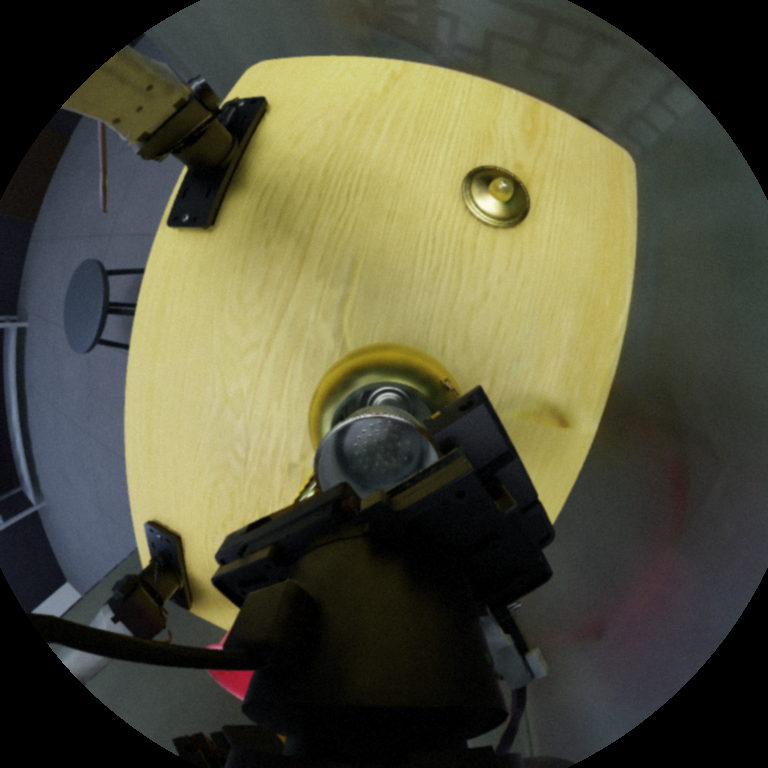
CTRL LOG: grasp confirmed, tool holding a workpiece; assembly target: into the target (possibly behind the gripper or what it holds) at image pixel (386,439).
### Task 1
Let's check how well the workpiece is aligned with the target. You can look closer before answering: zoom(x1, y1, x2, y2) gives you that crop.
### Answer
zoom(300, 320, 500, 520)
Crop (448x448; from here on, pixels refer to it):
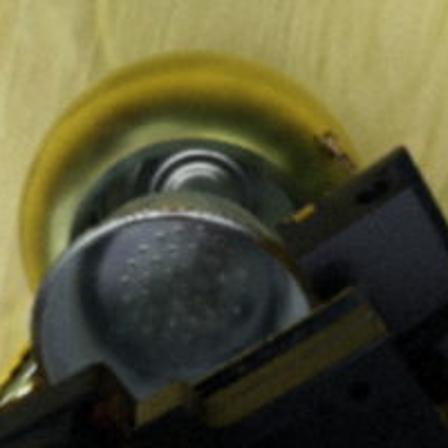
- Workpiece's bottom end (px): (182, 289)
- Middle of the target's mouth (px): (194, 266)
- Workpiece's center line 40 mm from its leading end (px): (176, 345)
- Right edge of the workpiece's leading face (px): (279, 298)
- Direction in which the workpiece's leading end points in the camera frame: [0.03, -0.14, 0.99]
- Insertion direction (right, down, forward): [0.04, -0.14, 0.99]
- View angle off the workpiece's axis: 21°
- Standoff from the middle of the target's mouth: 1.7 mm
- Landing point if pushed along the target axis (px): (182, 287)

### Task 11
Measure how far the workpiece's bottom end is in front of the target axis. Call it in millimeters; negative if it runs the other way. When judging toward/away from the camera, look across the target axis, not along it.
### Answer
-7.2

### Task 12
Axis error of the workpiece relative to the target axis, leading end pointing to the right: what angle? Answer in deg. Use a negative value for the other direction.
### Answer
0
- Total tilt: 0°
